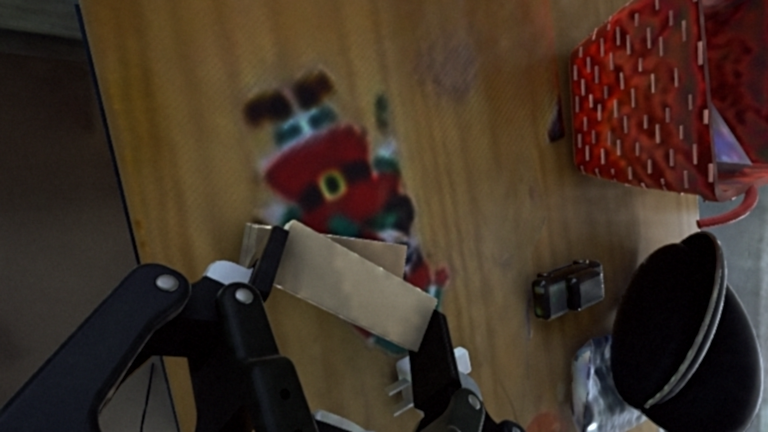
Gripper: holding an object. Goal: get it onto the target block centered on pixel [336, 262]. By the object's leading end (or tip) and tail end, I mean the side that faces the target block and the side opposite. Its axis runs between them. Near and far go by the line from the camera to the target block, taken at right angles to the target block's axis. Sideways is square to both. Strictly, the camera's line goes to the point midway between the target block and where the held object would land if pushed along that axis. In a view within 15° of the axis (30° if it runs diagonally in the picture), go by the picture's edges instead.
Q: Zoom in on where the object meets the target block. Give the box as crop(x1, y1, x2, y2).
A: crop(160, 102, 490, 432)
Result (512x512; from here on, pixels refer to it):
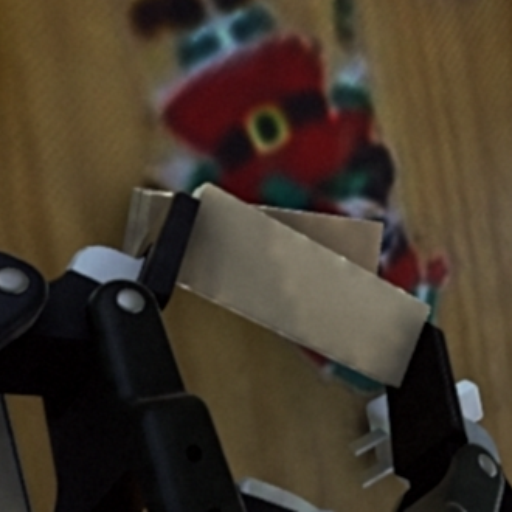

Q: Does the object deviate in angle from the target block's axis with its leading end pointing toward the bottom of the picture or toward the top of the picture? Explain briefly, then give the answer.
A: Leading end at [291, 289]
10 mm back along its center line: [303, 290]
If it were straight, that would be at [305, 296]
The difference has a component of 4.6 px toward the top of the picture
At about 3.75 px/mm, that's 4.6 / 3.75 = 1.2 mm
Its tail end leans asin(1.2 / 10) = 7° that way, so its leading end points toward the bottom of the picture
Answer: Down

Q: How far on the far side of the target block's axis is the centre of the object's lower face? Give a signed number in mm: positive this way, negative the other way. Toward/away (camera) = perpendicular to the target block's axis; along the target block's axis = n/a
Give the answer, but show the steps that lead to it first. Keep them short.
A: Leading end at [291, 289], target block at [274, 249]
Gap along the axis ≈ 7.7 mm
Pushed straight on, it lands at [280, 284]
Its miss has a component of 20.1 px further from the camera
Scale that way ≈ 3.06 px/mm
Offset = 20.1 / 3.06 = 6.6 mm
Answer: 6.6

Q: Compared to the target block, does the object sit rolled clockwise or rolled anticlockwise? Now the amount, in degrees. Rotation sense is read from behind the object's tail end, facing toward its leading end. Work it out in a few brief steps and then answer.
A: Across its leading end, its midline runs from [272, 330] to [309, 250]
Matched to the target block, that would run from [287, 333] to [294, 245]
So it's rolled about 22° clockwise
Answer: Clockwise, 22 degrees

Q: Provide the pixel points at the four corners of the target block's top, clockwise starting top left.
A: [149, 191], [385, 222], [375, 296], [134, 283]

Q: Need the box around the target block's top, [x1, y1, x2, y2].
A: [134, 191, 385, 296]

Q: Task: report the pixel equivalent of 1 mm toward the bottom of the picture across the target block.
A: 3.4

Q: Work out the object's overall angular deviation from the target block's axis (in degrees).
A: 9 degrees
